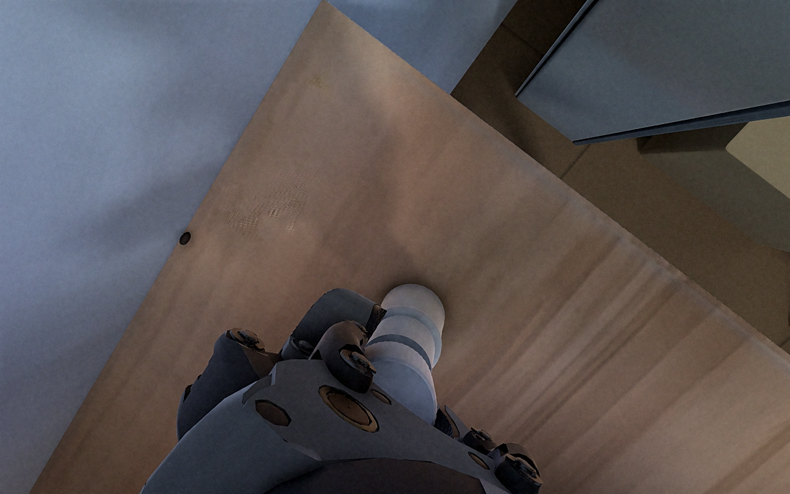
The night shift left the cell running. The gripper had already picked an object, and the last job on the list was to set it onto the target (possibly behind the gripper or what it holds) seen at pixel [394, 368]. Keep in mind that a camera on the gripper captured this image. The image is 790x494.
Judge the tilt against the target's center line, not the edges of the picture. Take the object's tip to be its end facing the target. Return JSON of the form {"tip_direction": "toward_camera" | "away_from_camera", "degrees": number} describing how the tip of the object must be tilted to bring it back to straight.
{"tip_direction": "toward_camera", "degrees": 13}
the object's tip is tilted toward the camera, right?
no
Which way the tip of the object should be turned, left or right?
It should be turned to the right.
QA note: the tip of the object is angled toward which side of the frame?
Left
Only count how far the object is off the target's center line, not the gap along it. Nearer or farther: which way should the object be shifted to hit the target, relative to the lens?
Nearer
